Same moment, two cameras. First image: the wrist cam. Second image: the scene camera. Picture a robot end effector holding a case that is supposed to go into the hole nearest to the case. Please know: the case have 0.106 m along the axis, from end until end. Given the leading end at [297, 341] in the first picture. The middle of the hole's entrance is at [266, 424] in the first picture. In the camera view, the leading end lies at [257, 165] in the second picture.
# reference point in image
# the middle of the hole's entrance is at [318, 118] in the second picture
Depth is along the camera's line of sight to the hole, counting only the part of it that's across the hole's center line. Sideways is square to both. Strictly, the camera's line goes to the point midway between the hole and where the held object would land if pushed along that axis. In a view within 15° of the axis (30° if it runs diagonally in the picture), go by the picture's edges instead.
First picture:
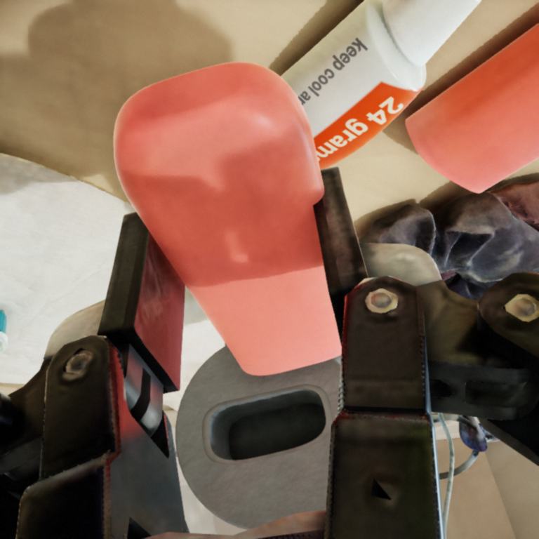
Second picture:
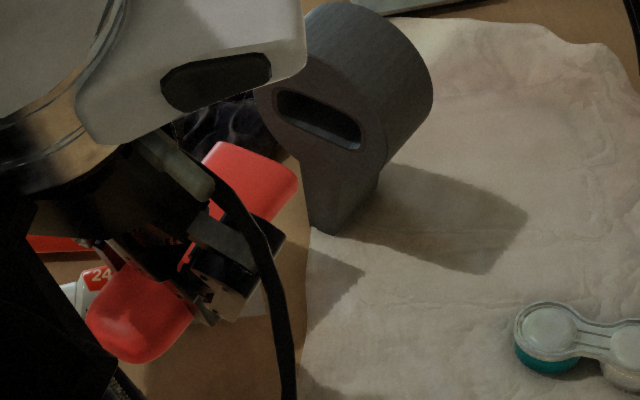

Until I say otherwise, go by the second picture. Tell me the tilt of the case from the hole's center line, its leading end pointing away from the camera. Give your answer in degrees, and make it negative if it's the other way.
-4

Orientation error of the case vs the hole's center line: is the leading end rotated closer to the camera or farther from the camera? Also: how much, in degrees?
Closer, 4°

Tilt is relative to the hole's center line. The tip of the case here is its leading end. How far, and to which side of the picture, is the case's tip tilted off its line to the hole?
4° to the left

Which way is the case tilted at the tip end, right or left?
Left

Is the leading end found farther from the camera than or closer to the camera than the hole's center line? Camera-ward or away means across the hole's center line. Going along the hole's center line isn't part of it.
Farther

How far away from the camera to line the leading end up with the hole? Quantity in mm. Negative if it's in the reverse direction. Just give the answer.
-27.4

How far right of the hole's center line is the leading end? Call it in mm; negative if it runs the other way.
-5.1

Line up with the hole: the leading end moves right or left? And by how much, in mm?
Right, 5.1 mm
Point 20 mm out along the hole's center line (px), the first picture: [255, 415]
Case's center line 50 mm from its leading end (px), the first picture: [264, 267]
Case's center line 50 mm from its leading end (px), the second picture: [191, 247]
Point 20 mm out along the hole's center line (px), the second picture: [291, 146]
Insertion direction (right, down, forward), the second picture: [0.55, -0.62, 0.56]
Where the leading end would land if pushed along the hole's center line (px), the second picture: [284, 137]
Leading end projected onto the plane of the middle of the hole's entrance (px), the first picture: [304, 357]
